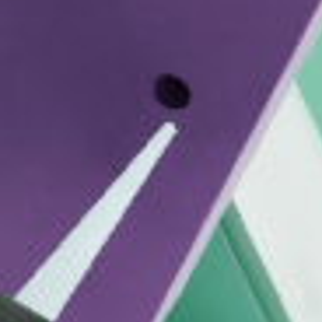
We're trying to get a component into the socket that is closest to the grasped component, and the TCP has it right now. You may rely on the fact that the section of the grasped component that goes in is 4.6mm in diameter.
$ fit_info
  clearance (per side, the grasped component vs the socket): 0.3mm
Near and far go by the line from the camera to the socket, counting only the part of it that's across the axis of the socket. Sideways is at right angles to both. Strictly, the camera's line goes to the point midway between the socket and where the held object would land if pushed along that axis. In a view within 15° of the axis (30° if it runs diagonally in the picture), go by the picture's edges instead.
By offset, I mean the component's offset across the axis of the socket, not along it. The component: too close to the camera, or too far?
Too close

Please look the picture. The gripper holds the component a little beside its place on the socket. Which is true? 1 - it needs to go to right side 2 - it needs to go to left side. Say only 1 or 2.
2

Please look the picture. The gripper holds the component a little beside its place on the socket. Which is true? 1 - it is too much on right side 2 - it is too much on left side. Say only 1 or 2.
1

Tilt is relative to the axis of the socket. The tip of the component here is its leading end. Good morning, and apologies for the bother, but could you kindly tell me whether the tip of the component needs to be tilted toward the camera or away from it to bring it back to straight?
Away

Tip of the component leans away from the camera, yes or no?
No
